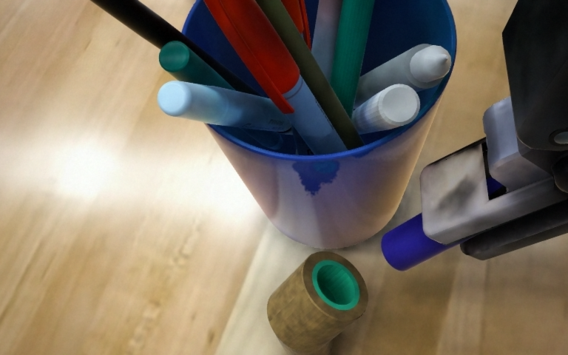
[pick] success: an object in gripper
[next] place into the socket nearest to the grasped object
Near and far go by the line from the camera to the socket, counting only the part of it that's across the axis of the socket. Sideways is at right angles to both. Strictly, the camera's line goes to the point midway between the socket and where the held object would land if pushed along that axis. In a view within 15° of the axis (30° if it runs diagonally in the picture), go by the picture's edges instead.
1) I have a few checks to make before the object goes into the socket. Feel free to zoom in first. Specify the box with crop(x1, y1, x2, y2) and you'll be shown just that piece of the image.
crop(270, 180, 440, 350)
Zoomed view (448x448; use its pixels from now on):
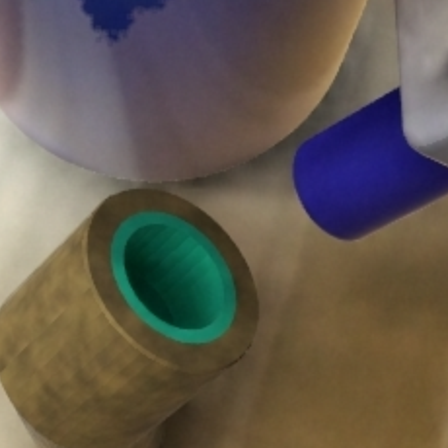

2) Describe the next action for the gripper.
Tilt the object's rear end 10° up in the image, pivoting on its leading end. Shift the object 4.5 mm up in the image and 2.8 mm toward the camera. Then guide it straight in.

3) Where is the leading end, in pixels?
[330, 191]

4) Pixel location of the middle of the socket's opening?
[174, 275]

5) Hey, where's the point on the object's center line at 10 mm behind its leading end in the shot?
[396, 155]

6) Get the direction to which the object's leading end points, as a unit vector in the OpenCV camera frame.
[-0.60, 0.47, 0.65]

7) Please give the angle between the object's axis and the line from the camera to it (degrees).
54°

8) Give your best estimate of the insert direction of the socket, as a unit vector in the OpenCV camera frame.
[-0.48, 0.59, 0.65]

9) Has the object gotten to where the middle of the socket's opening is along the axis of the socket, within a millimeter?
no

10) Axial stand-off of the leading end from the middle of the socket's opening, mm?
24.2 mm

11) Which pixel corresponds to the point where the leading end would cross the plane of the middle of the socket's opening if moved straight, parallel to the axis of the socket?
[211, 294]

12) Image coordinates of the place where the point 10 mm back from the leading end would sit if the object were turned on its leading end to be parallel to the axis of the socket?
[385, 144]
